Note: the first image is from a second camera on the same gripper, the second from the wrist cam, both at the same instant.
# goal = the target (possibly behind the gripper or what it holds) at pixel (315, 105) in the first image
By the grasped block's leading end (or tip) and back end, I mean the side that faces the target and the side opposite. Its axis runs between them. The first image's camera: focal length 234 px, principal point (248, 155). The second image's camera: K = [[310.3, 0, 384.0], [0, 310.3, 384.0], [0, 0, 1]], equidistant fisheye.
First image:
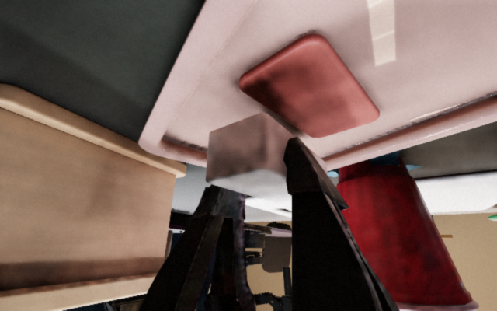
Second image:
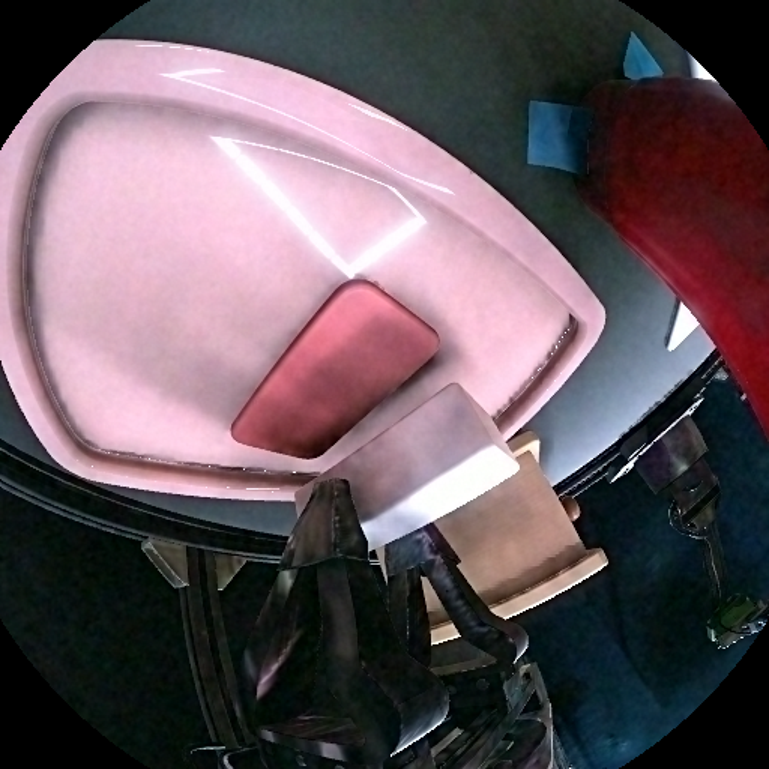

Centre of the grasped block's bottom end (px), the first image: (275, 147)
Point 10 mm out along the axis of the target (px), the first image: (317, 122)
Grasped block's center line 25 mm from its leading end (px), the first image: (277, 192)
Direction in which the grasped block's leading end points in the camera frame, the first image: [0.00, -0.93, 0.37]
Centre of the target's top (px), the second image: (328, 395)
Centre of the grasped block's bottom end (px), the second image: (388, 454)
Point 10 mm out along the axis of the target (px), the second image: (334, 418)
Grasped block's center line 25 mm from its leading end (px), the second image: (410, 517)
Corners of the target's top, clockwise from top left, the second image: (356, 273), (450, 343), (315, 463), (224, 441)
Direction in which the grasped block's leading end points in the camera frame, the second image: [-0.28, -0.70, 0.66]
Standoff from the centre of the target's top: 17 mm
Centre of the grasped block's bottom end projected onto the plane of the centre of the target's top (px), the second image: (374, 417)
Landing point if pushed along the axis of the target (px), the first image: (275, 119)

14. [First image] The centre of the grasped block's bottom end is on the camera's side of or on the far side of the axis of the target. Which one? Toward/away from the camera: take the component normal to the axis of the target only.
Far side

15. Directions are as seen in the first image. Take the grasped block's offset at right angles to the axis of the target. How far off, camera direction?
11 mm too far from the camera.

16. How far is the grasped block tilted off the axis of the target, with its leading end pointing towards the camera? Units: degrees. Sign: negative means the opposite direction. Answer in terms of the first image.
0

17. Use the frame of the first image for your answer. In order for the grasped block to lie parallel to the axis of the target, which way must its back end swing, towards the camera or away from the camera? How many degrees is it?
0°

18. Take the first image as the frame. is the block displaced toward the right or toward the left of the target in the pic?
toward the left

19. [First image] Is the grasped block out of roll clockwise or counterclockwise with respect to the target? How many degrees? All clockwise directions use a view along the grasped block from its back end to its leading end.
Clockwise, 7°

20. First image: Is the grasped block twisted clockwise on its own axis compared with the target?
Yes

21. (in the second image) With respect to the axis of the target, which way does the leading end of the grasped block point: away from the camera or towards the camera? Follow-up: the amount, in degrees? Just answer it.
Away, 1°
